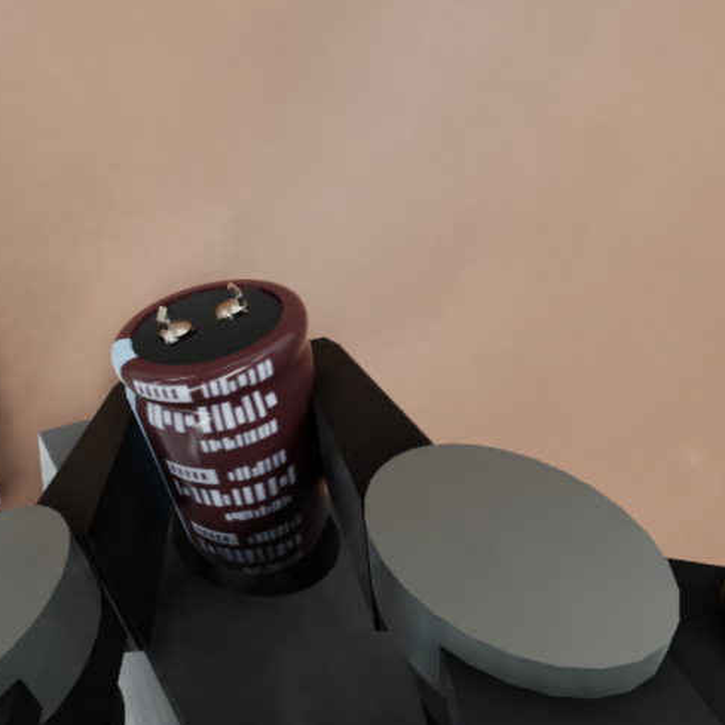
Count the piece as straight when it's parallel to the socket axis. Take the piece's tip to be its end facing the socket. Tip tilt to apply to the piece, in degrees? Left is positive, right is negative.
+10°

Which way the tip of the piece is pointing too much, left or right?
It points too much to the right.

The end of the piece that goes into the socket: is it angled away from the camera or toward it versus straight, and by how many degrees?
Away from the camera, 20°

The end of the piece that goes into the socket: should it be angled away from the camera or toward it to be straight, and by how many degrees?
Toward the camera, 20°
